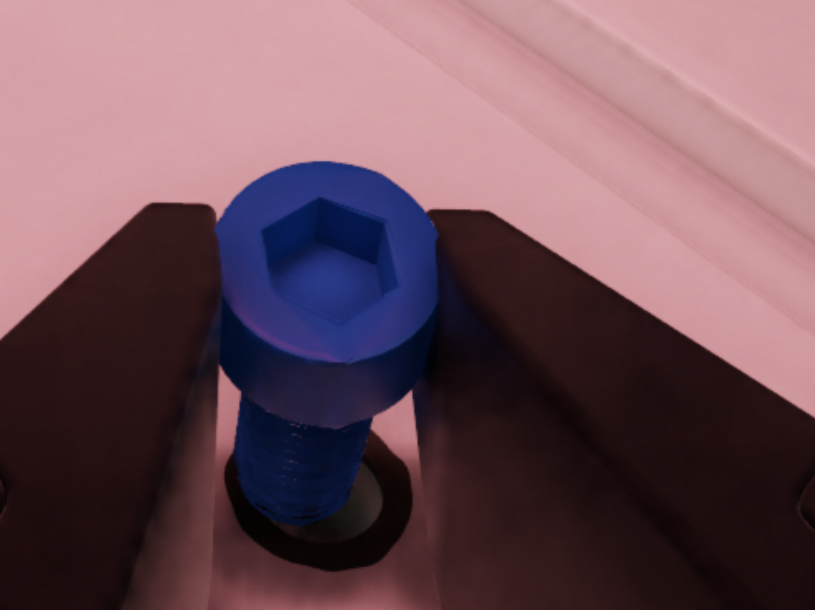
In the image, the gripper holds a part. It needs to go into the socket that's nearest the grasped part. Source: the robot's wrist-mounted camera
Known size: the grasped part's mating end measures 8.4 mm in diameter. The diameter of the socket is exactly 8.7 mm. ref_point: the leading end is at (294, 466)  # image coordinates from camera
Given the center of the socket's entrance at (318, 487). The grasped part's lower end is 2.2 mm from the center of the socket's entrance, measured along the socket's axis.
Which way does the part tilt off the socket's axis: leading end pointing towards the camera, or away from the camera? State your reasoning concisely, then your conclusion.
If it were straight, the part would be seen about 38° from end-on
It's seen about 24° from end-on
Its back end leans 38 - 24 = 14° towards the camera, so its leading end points away from the camera
Answer: Away

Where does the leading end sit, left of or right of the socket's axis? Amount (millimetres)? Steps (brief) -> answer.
Leading end at (294, 466), socket at (318, 487)
Gap along the axis ≈ 2.2 mm
Pushed straight in, it lands at (291, 486)
Its miss has a component of 27.1 px left
Scale that way ≈ 14.91 px/mm
Offset = 27.1 / 14.91 = 1.8 mm
Answer: 1.8 mm left
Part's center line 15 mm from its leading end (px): (311, 366)
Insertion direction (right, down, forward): [-0.03, 0.78, 0.62]
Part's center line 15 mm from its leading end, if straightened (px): (315, 315)
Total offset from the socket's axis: 1.8 mm
